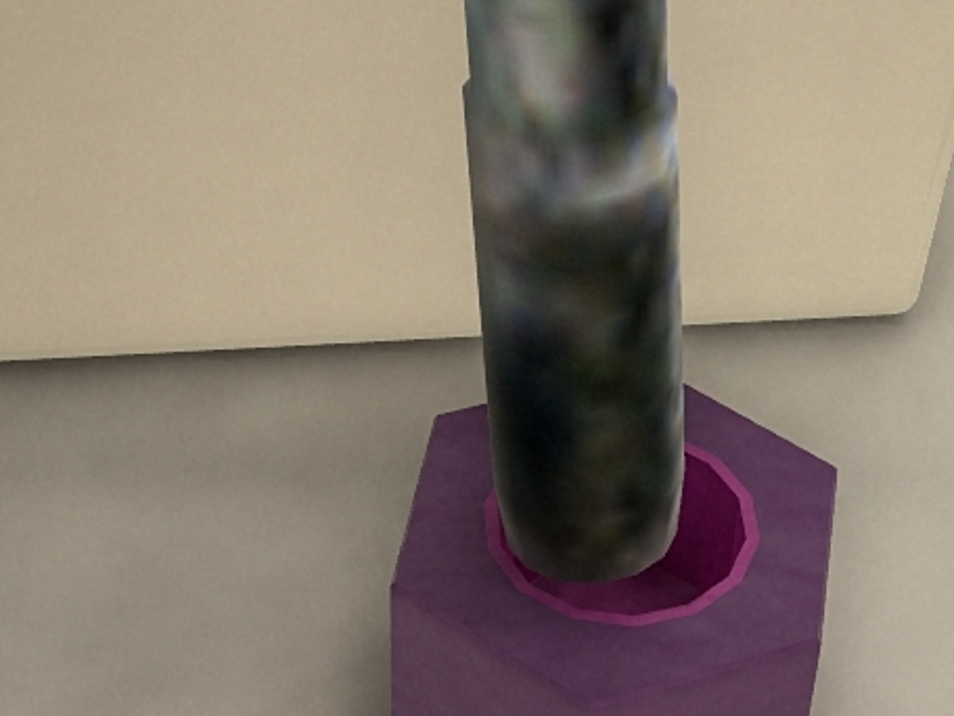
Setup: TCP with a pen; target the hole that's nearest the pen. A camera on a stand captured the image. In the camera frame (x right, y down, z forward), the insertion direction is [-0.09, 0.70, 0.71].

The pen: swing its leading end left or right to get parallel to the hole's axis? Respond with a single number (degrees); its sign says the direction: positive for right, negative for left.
-5
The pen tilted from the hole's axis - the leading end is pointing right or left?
right
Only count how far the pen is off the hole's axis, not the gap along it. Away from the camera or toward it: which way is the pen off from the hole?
toward
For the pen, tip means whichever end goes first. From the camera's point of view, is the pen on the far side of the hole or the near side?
The near side
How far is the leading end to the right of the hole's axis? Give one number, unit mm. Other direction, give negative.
-2.4
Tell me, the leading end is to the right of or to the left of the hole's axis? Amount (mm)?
left, 2.4 mm
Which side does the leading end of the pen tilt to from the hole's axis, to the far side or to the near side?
near side
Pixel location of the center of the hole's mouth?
[621, 522]
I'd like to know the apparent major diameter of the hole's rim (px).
251 px
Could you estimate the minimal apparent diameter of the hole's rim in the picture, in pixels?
177 px
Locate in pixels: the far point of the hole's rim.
[627, 435]
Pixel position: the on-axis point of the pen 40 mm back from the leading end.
[571, 120]
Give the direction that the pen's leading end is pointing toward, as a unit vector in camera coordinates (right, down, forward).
[0.00, 0.78, 0.62]
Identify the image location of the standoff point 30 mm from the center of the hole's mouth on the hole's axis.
[644, 250]
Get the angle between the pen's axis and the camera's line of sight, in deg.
51°
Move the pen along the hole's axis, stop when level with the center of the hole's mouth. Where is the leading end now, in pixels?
[590, 547]
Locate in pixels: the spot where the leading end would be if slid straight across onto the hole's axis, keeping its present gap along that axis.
[622, 512]
